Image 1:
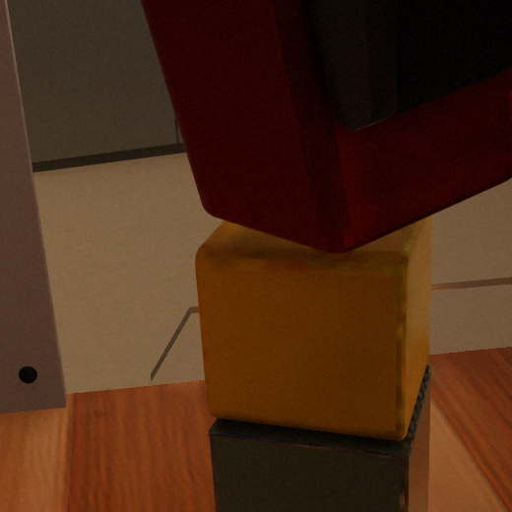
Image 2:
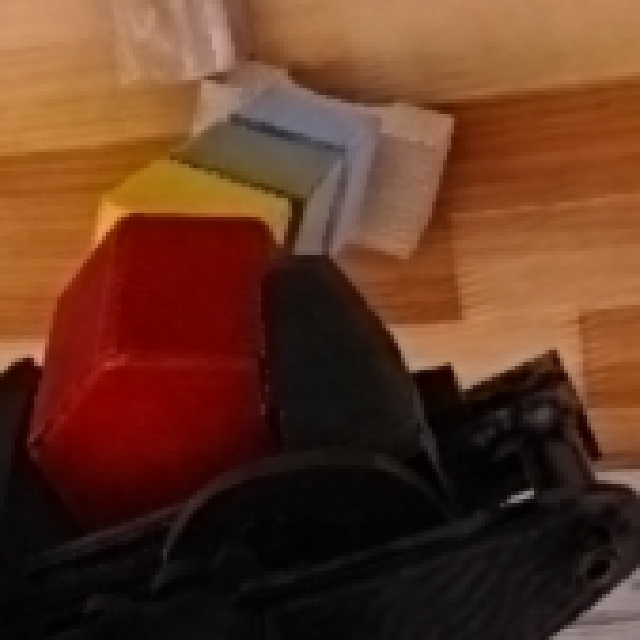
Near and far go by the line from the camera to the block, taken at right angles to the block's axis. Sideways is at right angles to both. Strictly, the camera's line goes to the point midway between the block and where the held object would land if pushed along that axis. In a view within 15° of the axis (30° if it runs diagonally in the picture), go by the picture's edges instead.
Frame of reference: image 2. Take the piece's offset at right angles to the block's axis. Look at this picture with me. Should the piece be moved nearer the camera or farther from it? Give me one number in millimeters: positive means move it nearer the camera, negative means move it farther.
-12 mm

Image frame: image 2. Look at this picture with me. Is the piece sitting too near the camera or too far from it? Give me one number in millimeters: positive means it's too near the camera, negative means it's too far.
+12 mm

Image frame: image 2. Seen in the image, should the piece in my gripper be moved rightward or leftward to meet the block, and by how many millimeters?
Leftward, 6 mm

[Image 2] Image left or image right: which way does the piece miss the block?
Image right

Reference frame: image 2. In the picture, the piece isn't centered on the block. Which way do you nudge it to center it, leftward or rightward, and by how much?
Leftward, 6 mm

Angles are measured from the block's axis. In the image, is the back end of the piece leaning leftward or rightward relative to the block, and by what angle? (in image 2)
Rightward, 20°
